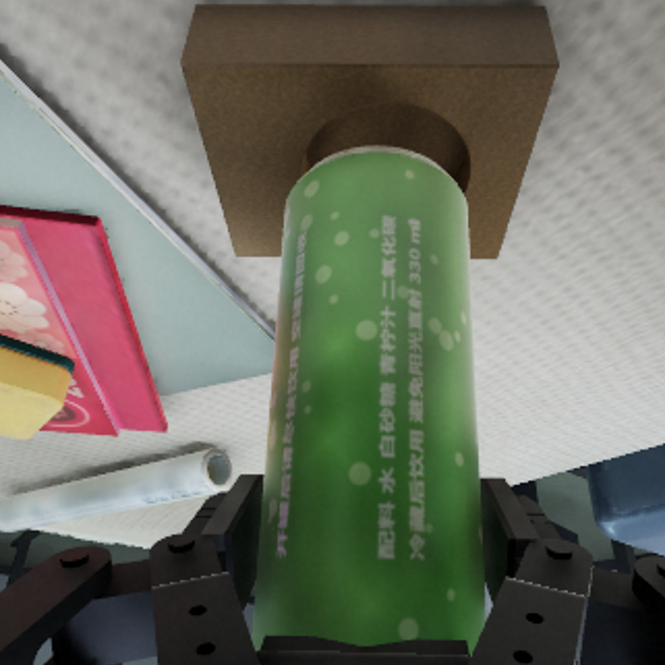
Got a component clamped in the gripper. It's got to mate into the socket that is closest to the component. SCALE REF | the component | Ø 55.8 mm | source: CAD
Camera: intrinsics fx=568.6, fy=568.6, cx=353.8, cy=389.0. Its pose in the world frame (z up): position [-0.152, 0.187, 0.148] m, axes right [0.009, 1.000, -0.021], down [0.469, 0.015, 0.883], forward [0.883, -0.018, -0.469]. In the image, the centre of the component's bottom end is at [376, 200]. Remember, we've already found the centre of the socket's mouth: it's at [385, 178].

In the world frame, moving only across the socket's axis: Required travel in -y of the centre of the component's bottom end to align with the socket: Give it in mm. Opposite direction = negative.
-3
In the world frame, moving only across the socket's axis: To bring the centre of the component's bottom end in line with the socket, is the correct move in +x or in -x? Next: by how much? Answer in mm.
+x, 8 mm
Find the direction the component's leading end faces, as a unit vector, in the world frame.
[-0.16, 0.01, -0.99]
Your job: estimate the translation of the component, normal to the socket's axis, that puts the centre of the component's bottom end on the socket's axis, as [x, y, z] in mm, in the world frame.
[7.7, 3.4, 0.0]
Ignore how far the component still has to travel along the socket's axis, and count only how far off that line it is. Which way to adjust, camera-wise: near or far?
Far.
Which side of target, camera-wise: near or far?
Near.
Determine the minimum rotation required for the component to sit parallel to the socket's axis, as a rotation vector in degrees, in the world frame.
[0, -9, 0]
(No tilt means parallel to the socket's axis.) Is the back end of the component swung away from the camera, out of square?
Yes
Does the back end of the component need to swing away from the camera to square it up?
No
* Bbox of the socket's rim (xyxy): [302, 101, 470, 237]
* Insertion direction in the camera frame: [0.02, -0.88, 0.47]
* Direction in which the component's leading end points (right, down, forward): [0.03, -0.95, 0.33]
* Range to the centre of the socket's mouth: 20.7 cm
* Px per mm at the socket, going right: 2.9
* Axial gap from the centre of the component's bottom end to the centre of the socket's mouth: 18 mm
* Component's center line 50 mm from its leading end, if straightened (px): [375, 333]
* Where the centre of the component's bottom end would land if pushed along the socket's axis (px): [376, 159]
